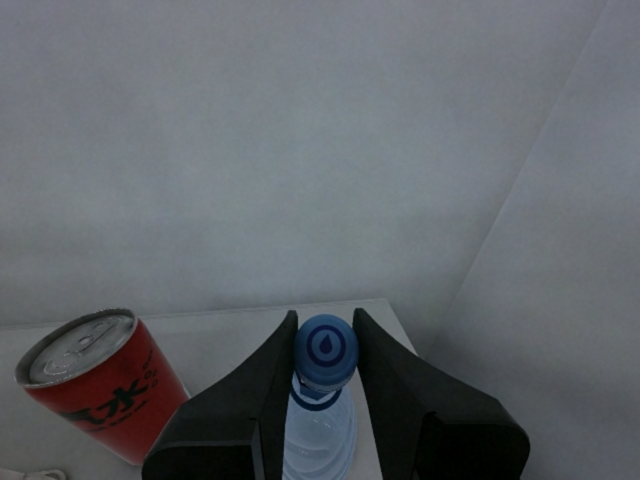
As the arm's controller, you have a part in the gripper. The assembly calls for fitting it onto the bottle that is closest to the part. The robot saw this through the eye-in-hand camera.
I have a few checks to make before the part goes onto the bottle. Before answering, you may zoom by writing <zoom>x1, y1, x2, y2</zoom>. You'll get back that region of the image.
<zoom>280, 300, 410, 430</zoom>
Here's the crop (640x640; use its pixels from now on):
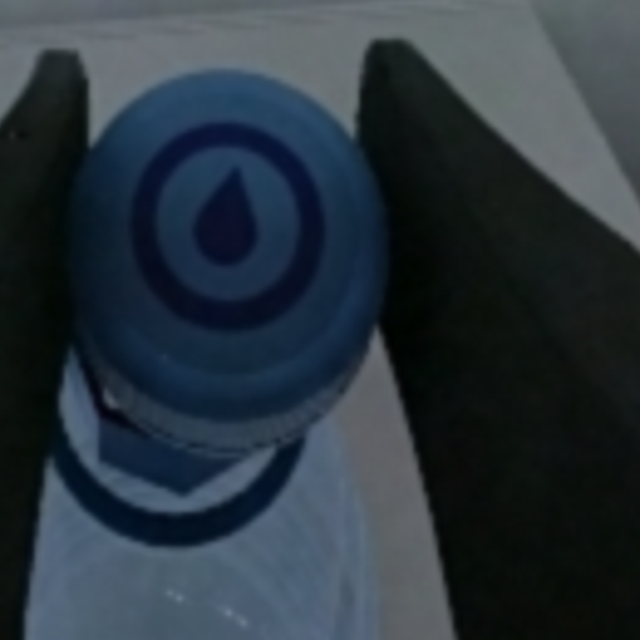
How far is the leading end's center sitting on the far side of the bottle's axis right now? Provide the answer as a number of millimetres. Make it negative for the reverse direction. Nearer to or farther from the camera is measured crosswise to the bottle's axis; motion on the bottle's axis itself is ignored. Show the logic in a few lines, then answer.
Leading end at (223, 266), bottle at (177, 320)
Gap along the axis ≈ 16.2 mm
Pushed straight on, it lands at (217, 350)
Its miss has a component of 27.3 px to the near side
Scale that way ≈ 9.45 px/mm
Offset = 27.3 / 9.45 = 2.9 mm
Answer: -2.9
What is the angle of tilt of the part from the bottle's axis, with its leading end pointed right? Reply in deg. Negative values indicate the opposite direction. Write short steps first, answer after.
Leading end at (223, 266)
10 mm back along its center line: (226, 232)
If it were straight, that would be at (227, 207)
The difference has a component of 0.3 px left
At about 10.32 px/mm, that's 0.3 / 10.32 = 0.0 mm
Its top leans asin(0.0 / 10) = 0° that way
Answer: 0
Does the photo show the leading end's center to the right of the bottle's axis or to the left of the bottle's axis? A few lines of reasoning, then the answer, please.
Leading end at (223, 266), bottle at (177, 320)
Gap along the axis ≈ 16.2 mm
Pushed straight on, it lands at (217, 350)
Its miss has a component of 41.2 px right
Scale that way ≈ 8.86 px/mm
Offset = 41.2 / 8.86 = 4.7 mm
Answer: Right
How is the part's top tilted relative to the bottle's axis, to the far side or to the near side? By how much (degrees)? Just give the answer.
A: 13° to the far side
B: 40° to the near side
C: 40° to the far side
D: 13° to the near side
D
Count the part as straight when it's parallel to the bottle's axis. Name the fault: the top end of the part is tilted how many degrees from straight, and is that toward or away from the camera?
13 degrees toward the camera
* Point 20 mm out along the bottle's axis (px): (180, 214)
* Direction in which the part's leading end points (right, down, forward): [-0.01, 0.73, 0.68]
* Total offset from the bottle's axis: 5.5 mm
